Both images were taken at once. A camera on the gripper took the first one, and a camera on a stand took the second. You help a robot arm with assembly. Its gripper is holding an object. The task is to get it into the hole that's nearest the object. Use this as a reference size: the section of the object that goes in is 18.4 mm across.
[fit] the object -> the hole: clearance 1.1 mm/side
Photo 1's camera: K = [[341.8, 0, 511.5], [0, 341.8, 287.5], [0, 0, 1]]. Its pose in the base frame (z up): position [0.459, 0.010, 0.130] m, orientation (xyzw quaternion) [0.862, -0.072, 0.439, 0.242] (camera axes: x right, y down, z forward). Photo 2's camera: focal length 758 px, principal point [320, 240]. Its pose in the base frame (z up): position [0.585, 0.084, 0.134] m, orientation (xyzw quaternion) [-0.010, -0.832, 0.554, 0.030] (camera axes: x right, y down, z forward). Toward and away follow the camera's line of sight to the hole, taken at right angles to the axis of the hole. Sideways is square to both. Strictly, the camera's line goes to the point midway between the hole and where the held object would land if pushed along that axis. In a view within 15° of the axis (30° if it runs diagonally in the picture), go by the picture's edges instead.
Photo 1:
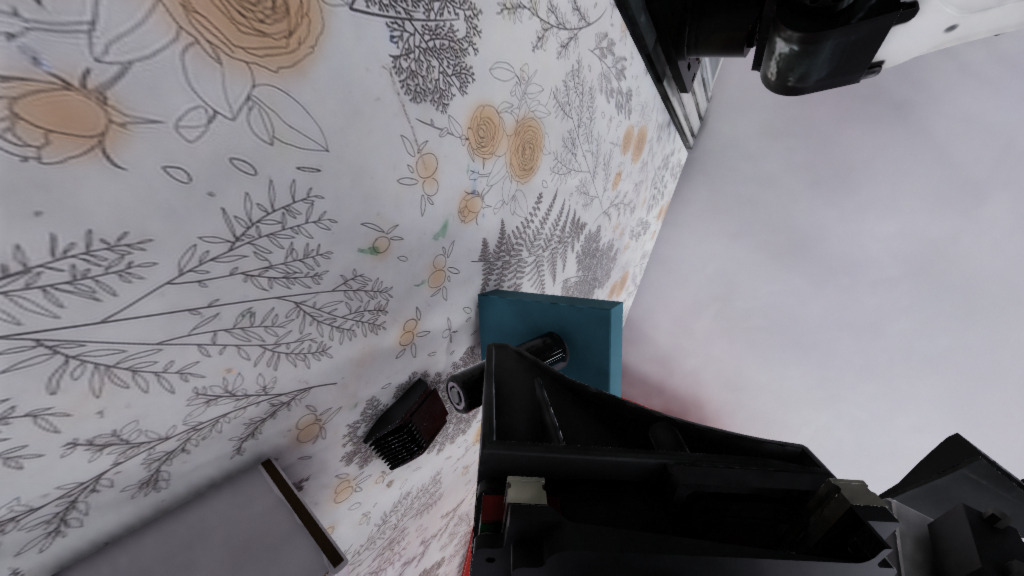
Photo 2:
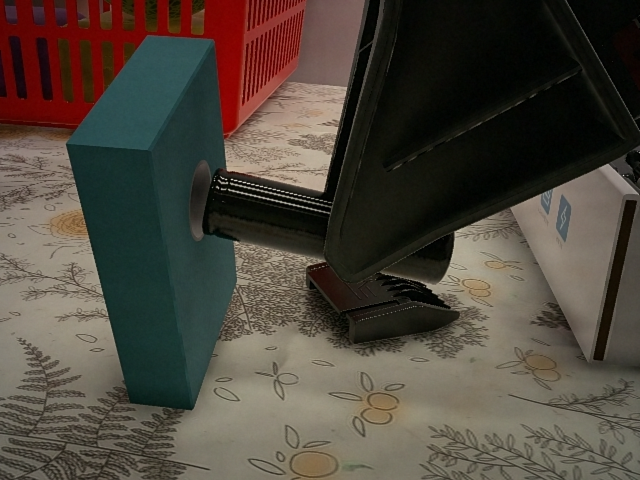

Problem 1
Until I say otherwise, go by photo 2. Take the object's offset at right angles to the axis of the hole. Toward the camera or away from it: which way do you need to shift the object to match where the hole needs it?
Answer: Away

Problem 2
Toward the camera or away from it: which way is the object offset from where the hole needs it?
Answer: Toward

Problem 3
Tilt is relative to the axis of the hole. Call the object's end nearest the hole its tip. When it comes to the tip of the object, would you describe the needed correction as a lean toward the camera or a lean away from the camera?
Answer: Away

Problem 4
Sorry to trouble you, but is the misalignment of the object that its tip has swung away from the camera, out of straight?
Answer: No

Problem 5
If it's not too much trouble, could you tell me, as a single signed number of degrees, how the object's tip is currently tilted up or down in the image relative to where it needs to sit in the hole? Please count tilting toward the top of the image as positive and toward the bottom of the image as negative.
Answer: +8°
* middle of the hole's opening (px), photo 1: [551, 351]
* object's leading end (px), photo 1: [555, 346]
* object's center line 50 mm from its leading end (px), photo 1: [485, 380]
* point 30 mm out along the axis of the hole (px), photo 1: [523, 369]
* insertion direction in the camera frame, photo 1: [0.58, -0.17, 0.80]
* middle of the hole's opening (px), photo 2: [200, 200]
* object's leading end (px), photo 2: [208, 200]
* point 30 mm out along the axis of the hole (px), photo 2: [307, 209]
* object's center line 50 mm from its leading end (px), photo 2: [386, 240]
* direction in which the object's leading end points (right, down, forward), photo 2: [-0.97, -0.22, -0.10]
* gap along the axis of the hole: 3.9 mm
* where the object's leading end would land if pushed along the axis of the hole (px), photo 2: [194, 199]
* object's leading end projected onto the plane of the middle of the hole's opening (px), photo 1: [558, 344]
